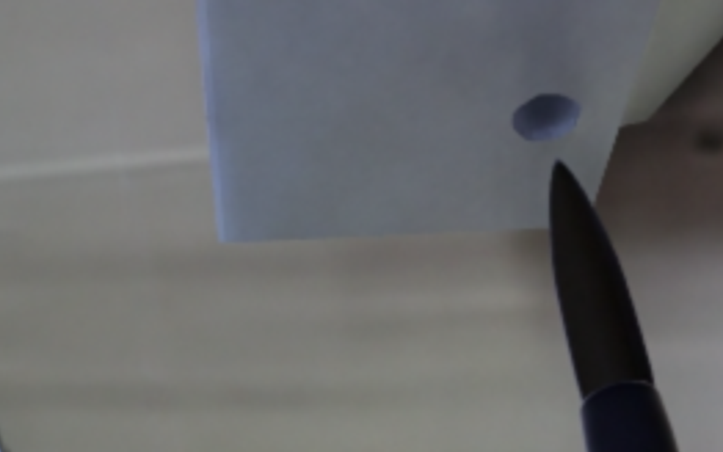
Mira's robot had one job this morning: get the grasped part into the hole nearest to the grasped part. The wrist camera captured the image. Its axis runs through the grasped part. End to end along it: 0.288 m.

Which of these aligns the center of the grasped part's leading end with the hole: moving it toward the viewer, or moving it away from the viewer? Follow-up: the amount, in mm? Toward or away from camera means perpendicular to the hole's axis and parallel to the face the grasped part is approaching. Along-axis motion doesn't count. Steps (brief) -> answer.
Leading end at [557, 159], hole at [545, 118]
Gap along the axis ≈ 1.4 mm
Pushed straight in, it lands at [555, 150]
Its miss has a component of 34.1 px away from the viewer
Scale that way ≈ 5.15 px/mm
Offset = 34.1 / 5.15 = 6.6 mm
So: toward, 6.6 mm
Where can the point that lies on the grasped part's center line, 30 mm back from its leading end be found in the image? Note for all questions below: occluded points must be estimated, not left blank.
[609, 362]
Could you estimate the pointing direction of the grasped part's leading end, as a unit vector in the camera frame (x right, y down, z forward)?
[-0.21, -0.88, 0.42]
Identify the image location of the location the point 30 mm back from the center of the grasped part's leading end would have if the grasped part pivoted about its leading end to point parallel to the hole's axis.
[606, 364]
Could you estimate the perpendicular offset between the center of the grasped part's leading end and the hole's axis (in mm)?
6.6 mm
